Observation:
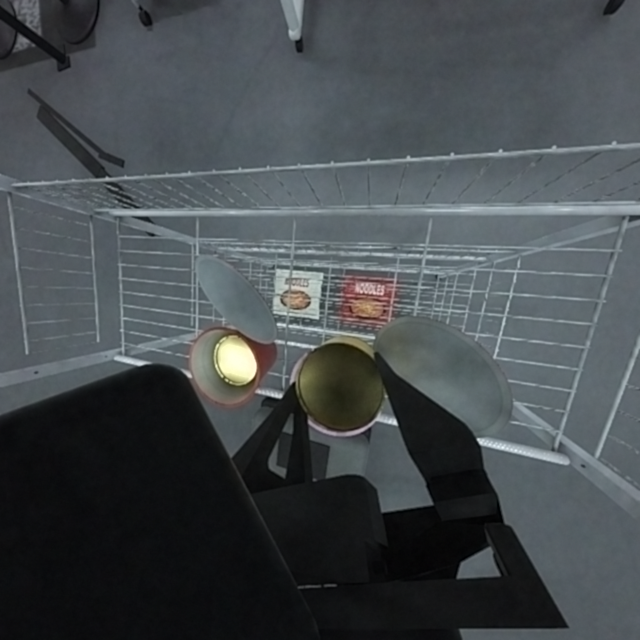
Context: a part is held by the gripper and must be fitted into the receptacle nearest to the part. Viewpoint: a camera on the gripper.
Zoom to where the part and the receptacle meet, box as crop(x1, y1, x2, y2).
crop(180, 190, 460, 470)
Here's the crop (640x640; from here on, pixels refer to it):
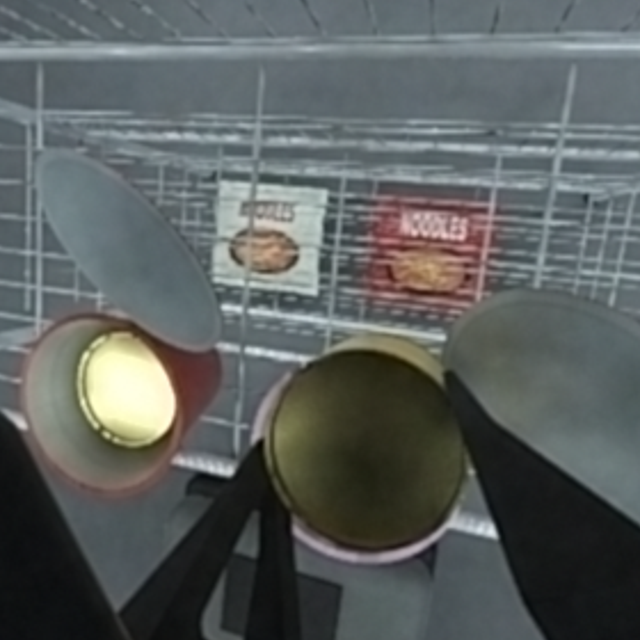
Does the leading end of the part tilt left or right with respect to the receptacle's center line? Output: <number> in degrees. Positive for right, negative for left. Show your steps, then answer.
Leading end at (378, 412)
30 mm back along its center line: (366, 439)
If it were straight, that would be at (367, 446)
The difference has a component of 2.7 px left
At about 3.17 px/mm, that's 2.7 / 3.17 = 0.9 mm
Its back end leans asin(0.9 / 30) = 2° that way, so its leading end points right
So: +2
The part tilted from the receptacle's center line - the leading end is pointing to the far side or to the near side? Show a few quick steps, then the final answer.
Leading end at (378, 412)
30 mm back along its center line: (366, 439)
If it were straight, that would be at (367, 446)
The difference has a component of 5.8 px to the near side
At about 2.89 px/mm, that's 5.8 / 2.89 = 2.0 mm
Its back end leans asin(2.0 / 30) = 4° that way, so its leading end points to the far side
So: Far side
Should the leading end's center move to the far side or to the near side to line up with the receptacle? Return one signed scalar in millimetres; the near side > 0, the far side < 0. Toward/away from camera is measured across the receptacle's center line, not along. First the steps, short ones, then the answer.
Leading end at (378, 412), receptacle at (353, 459)
Gap along the axis ≈ 15.7 mm
Pushed straight in, it lands at (383, 398)
Its miss has a component of 67.8 px to the near side
Scale that way ≈ 2.2 px/mm
Offset = 67.8 / 2.2 = 30.8 mm
So: -30.8
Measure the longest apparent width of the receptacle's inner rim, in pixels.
205
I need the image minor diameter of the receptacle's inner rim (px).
181
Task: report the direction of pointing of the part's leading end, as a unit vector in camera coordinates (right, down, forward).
[0.25, -0.05, 0.97]
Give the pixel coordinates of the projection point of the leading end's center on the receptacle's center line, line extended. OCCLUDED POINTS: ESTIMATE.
(346, 477)
